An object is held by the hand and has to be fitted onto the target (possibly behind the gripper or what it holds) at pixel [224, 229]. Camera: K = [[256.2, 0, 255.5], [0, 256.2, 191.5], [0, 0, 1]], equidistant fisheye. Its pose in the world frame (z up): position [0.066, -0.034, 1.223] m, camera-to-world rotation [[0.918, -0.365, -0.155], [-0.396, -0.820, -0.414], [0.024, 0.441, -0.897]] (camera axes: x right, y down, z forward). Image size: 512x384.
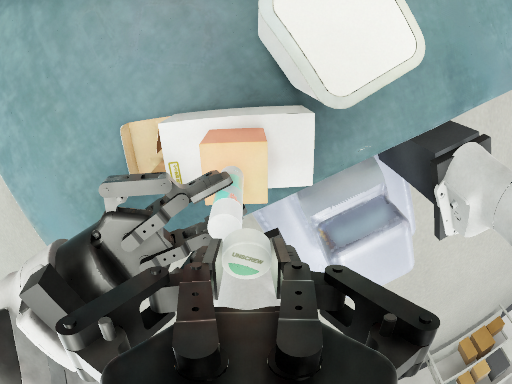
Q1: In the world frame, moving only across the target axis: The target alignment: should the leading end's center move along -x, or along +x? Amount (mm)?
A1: 13.3 mm -x
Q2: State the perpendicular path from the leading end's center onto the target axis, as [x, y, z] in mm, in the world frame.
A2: [-13.3, 8.5, 0.0]
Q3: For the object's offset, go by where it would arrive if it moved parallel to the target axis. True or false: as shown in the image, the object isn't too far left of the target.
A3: True
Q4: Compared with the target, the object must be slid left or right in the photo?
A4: Left
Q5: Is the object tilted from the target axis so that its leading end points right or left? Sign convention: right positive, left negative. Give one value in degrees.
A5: -1
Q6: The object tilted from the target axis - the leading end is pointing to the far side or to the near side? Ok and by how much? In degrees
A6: 1° to the near side
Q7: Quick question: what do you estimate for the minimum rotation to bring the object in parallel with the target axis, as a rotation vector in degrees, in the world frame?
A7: [-1, 0, 0]
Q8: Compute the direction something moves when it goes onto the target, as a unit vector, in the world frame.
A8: [0.00, 0.00, -1.00]
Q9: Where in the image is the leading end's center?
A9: [246, 248]
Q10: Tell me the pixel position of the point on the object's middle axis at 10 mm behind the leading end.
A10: [246, 258]
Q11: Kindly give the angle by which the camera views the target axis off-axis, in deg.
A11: 35
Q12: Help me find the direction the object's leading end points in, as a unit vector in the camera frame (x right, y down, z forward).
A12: [-0.04, -0.45, 0.89]
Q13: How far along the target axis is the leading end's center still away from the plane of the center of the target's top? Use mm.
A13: 17.9 mm
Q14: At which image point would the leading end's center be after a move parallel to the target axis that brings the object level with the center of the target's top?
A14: [246, 232]
